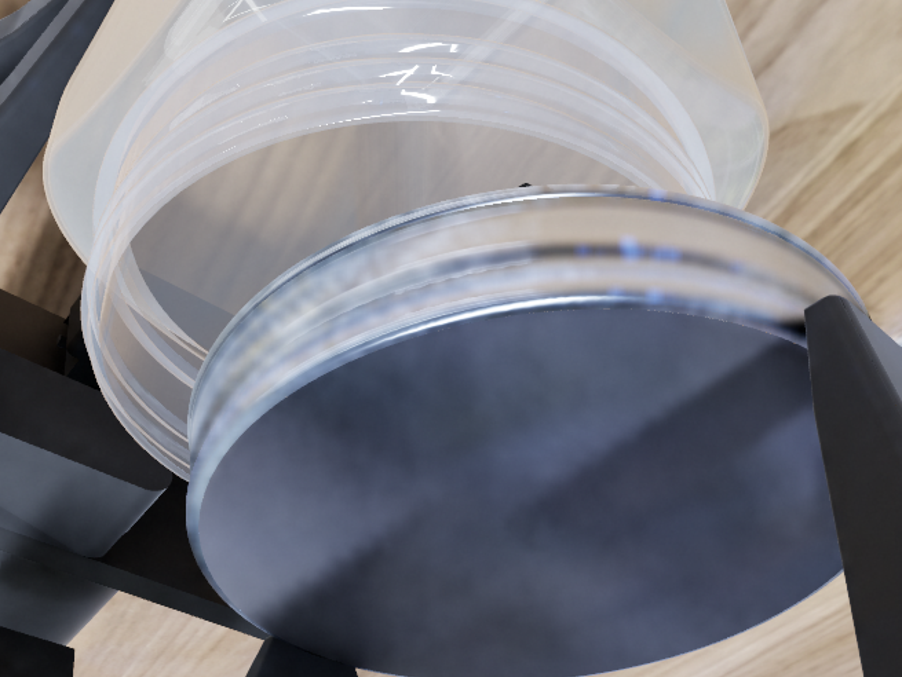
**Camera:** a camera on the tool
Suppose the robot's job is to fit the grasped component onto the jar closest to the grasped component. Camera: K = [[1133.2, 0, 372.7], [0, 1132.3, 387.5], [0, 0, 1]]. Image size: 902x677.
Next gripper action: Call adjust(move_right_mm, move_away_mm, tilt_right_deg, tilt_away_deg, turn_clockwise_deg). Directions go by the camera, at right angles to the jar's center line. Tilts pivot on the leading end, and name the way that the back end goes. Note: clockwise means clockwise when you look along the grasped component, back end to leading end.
adjust(-14.4, -10.8, -1, -1, 0)
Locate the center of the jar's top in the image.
(406, 370)
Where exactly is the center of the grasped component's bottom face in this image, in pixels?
(526, 437)
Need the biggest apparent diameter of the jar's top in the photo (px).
644 px
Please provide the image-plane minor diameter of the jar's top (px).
422 px
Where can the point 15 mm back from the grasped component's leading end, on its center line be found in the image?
(540, 537)
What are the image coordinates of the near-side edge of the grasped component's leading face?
(523, 183)
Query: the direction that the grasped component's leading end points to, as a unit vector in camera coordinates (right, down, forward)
[-0.03, -0.78, 0.63]
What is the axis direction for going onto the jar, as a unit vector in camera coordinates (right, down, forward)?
[-0.01, -0.77, 0.64]
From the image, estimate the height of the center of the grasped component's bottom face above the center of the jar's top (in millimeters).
4 mm
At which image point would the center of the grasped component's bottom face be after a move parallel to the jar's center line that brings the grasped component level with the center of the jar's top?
(523, 415)
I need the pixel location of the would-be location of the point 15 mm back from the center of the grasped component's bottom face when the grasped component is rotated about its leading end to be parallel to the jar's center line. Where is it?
(537, 536)
